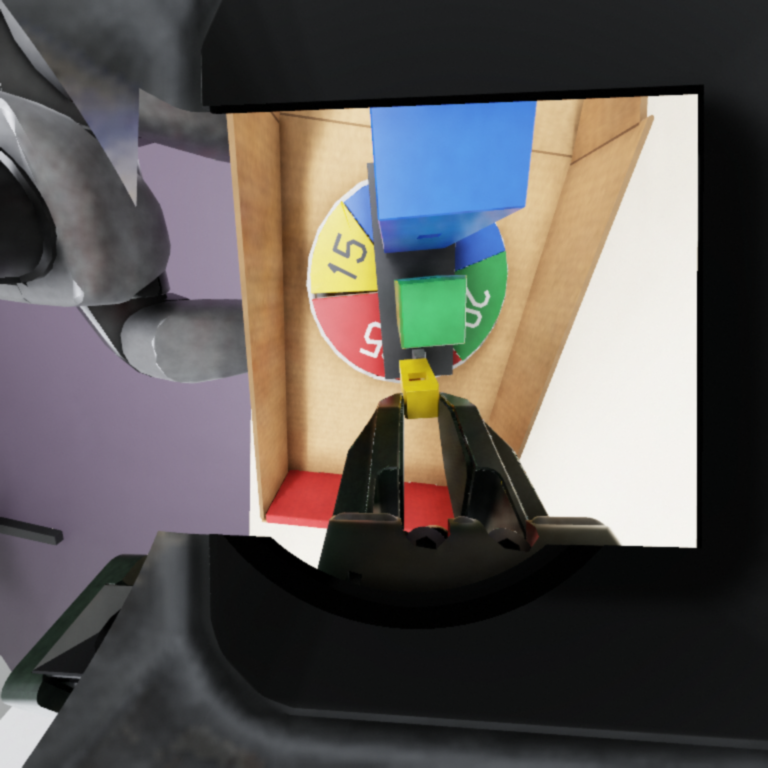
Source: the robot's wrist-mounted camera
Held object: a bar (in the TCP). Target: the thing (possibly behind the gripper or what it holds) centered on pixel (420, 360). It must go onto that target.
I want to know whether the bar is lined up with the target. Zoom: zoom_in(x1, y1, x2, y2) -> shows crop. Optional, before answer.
zoom_in(350, 320, 450, 420)
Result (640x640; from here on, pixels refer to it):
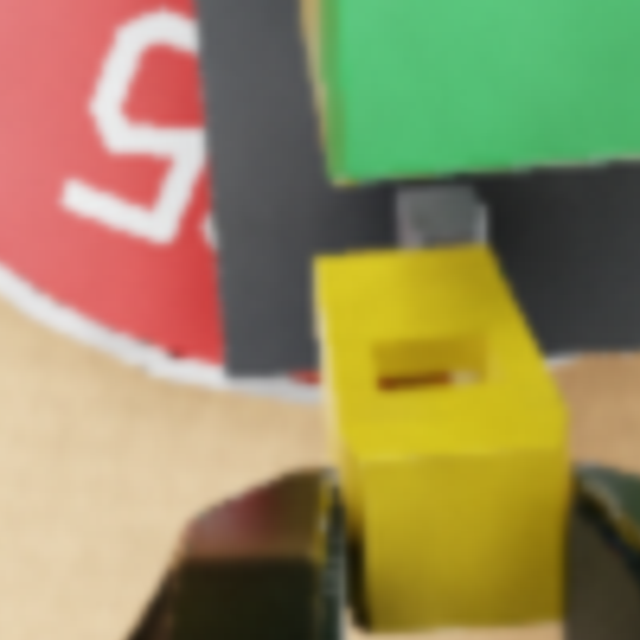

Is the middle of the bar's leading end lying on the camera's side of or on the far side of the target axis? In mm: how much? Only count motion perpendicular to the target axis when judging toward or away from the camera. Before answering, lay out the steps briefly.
Leading end at [404, 332], target at [450, 261]
Gap along the axis ≈ 3.4 mm
Pushed straight on, it lands at [400, 318]
Its miss has a component of 39.7 px away from the camera
Scale that way ≈ 11.34 px/mm
Offset = 39.7 / 11.34 = 3.5 mm
Answer: Far side, 3.5 mm

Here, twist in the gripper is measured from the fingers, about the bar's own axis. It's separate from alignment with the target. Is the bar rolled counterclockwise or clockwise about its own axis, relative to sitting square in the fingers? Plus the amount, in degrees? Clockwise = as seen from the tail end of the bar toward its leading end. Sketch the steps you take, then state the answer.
Across its leading end, its midline runs from [319, 338] to [490, 326]
Square in the fingers, that would run from [318, 335] to [490, 329]
So it's rolled about 2° counterclockwise
Answer: Counterclockwise, 2 deg

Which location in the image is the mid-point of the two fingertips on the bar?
[446, 496]

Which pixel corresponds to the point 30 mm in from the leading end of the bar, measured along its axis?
[446, 483]

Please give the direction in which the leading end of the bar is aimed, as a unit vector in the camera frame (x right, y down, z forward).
[0.01, -0.37, 0.93]

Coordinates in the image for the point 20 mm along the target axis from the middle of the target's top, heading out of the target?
[481, 345]

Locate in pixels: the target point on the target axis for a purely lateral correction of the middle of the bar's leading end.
[455, 274]
